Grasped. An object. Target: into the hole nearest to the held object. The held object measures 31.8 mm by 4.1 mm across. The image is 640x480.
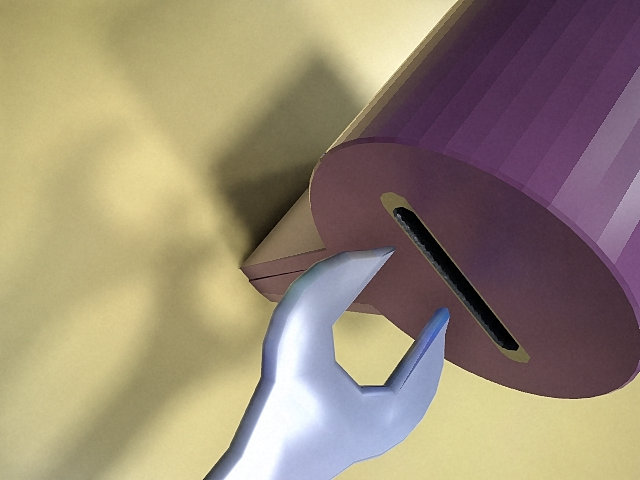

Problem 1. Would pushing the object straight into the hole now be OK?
Not yet. Tilt the object's tail end 3° right and 5° to the near side, pivoting on its leading end. Roll it 3° counterclockwise, as seen from its tail end. Shift the object 5.1 mm right and 0.9 mm to the far side. Then guide it straight in.
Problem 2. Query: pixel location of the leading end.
(420, 277)
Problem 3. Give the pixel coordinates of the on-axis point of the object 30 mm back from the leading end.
(298, 429)
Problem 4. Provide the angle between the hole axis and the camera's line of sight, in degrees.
61°
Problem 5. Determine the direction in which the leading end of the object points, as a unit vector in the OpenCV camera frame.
[0.63, -0.71, 0.33]
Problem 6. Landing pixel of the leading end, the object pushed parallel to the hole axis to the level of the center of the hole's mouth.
(432, 261)
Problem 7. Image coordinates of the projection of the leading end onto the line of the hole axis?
(446, 298)
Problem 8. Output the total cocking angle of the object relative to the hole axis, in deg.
6°
